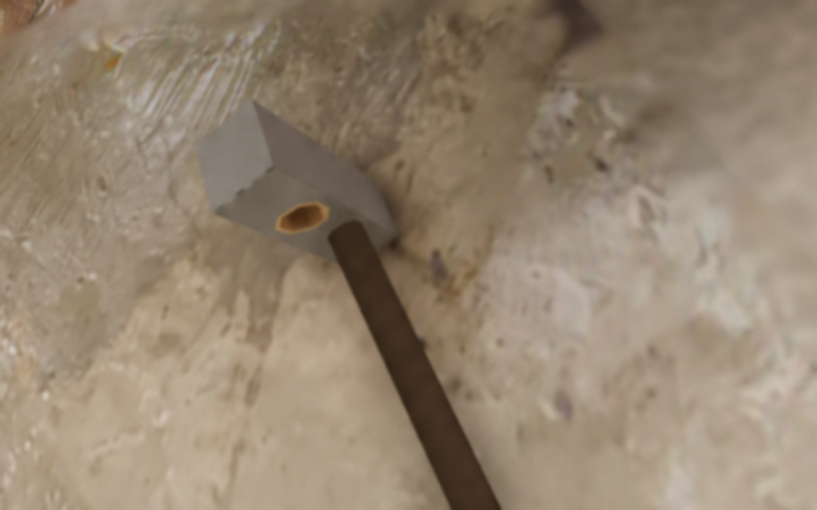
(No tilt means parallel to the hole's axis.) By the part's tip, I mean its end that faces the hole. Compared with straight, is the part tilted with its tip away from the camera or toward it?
It's tilted with its tip toward the camera.
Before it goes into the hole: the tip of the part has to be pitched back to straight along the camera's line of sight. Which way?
Away from the lens
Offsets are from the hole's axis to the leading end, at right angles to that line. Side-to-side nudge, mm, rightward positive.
-11.2 mm
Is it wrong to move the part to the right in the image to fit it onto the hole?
Yes
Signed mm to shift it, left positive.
11.2 mm
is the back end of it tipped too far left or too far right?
right
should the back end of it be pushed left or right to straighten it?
left
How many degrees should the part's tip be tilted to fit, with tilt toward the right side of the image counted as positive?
5°
